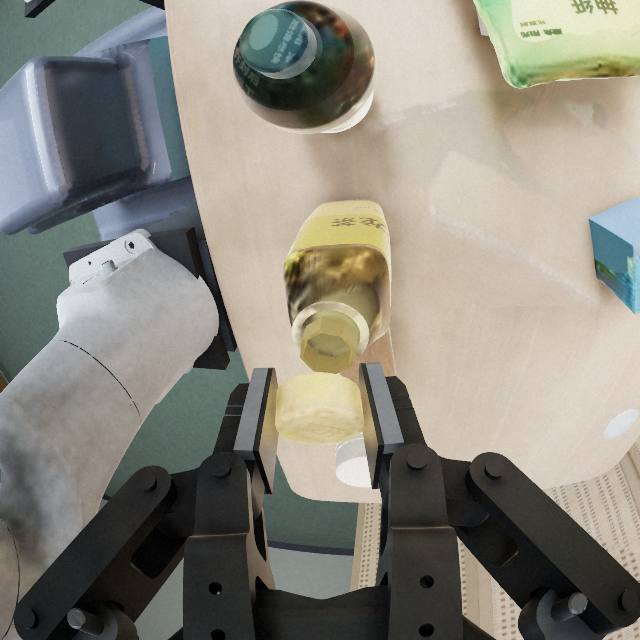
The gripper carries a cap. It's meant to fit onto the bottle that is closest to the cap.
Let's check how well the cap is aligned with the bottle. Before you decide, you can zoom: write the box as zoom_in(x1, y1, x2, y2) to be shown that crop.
zoom_in(240, 250, 450, 460)
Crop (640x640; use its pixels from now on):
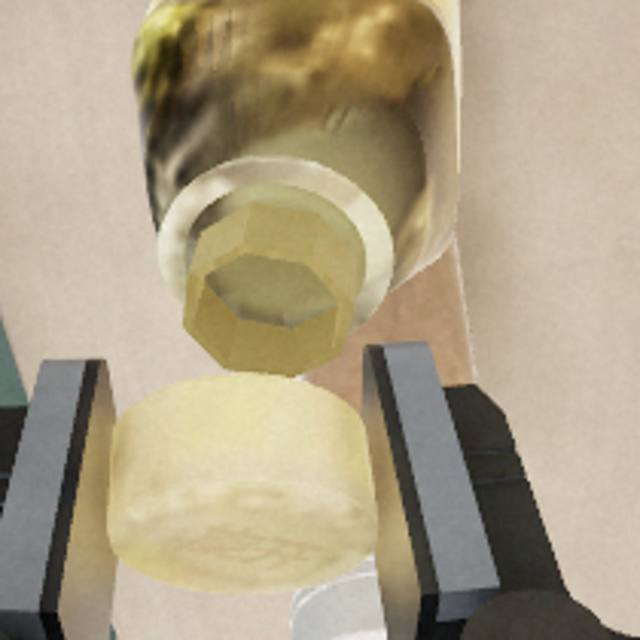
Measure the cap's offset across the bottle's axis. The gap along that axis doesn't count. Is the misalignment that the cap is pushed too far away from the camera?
No
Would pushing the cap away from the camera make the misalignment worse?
No
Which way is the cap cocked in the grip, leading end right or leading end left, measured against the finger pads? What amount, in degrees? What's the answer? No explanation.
right, 1°
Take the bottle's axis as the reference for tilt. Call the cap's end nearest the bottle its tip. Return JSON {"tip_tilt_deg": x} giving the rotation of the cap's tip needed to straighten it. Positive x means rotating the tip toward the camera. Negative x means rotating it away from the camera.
{"tip_tilt_deg": -11}
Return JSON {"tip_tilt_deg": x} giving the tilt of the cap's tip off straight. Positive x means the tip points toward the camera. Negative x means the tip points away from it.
{"tip_tilt_deg": 11}
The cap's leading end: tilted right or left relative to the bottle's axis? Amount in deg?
left, 10°
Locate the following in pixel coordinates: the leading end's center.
(238, 440)
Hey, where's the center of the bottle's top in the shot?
(266, 316)
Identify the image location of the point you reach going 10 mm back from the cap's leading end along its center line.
(239, 516)
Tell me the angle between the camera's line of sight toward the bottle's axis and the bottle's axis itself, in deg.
40°
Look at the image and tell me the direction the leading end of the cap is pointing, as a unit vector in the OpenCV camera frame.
[-0.01, -0.71, 0.70]
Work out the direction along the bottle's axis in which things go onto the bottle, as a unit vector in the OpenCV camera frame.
[0.14, -0.55, 0.82]
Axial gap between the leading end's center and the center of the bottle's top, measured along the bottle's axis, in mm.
26.9 mm
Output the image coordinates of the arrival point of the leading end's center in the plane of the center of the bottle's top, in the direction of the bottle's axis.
(266, 298)
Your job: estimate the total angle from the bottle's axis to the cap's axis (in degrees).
15°
